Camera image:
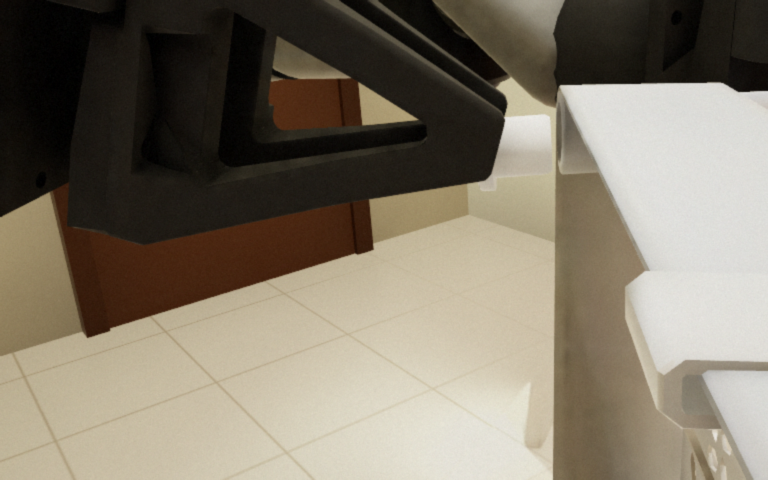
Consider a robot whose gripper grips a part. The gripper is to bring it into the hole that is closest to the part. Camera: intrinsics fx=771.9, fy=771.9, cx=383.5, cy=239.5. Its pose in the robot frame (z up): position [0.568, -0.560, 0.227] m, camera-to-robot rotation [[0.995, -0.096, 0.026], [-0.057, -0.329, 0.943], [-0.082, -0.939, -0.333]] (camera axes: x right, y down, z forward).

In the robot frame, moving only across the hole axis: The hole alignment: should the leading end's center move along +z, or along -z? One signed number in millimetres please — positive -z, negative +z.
-1
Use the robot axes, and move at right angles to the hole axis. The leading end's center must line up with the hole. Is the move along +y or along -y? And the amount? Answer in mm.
+y, 5 mm
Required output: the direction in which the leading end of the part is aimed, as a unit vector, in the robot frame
[0.97, -0.23, 0.03]
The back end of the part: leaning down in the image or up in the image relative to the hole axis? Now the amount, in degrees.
down, 1°
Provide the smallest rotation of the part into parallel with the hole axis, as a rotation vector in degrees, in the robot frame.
[0, 2, 2]
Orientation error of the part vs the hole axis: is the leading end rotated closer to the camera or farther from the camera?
closer
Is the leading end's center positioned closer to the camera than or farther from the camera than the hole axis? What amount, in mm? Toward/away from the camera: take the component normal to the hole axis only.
Can't tell exactly from this view: somewhere between 7 mm closer and 6 mm farther. A closer look or another angle would help.
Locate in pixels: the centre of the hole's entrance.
[559, 132]
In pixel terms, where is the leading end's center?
[551, 144]
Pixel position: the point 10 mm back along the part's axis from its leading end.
[504, 147]
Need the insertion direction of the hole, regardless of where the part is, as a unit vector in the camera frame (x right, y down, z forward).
[0.99, -0.03, -0.16]
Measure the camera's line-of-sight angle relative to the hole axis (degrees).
86°
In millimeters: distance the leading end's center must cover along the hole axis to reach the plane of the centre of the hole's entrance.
2 mm
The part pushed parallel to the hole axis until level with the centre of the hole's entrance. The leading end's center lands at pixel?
[561, 143]
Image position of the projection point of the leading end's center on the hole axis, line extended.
[549, 133]
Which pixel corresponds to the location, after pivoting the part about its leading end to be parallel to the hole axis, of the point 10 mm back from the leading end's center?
[504, 146]
